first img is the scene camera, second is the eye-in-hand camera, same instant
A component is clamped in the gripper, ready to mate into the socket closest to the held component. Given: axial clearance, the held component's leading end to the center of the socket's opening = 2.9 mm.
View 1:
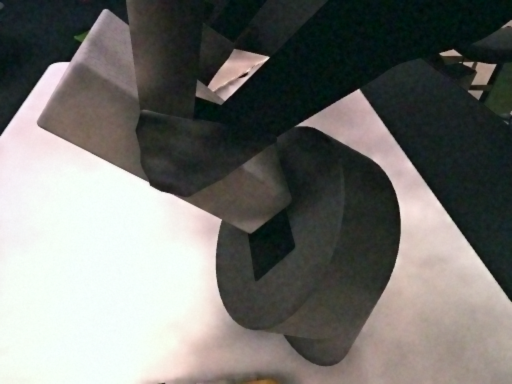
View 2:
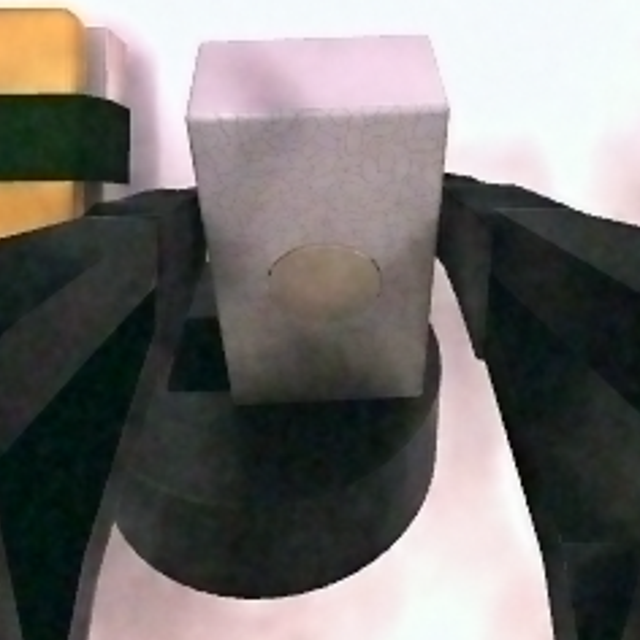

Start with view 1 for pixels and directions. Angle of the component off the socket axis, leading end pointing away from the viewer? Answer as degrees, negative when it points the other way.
7.1

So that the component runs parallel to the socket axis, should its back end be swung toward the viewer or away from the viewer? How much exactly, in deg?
7.1° away

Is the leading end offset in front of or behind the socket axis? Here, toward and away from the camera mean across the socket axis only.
Behind

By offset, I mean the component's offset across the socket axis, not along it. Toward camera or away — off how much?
6 mm away from the camera.

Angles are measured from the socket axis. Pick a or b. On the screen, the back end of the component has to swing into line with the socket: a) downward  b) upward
a

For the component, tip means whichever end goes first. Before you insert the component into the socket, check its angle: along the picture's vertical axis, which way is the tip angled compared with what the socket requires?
Down
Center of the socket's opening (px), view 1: (265, 220)
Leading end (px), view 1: (262, 183)
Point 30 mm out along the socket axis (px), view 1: (188, 194)
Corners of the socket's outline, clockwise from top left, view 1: (274, 165), (295, 247), (255, 283), (242, 201)
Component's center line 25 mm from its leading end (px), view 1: (210, 149)
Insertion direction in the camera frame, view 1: [0.82, 0.32, 0.48]
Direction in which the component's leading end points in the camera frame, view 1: [0.70, 0.43, 0.57]
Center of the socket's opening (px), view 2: (266, 350)
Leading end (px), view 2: (326, 358)
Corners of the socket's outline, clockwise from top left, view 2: (183, 317), (354, 313), (358, 387), (165, 392)
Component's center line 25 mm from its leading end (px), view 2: (323, 275)
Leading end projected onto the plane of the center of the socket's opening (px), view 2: (326, 369)
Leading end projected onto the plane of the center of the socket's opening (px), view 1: (268, 185)
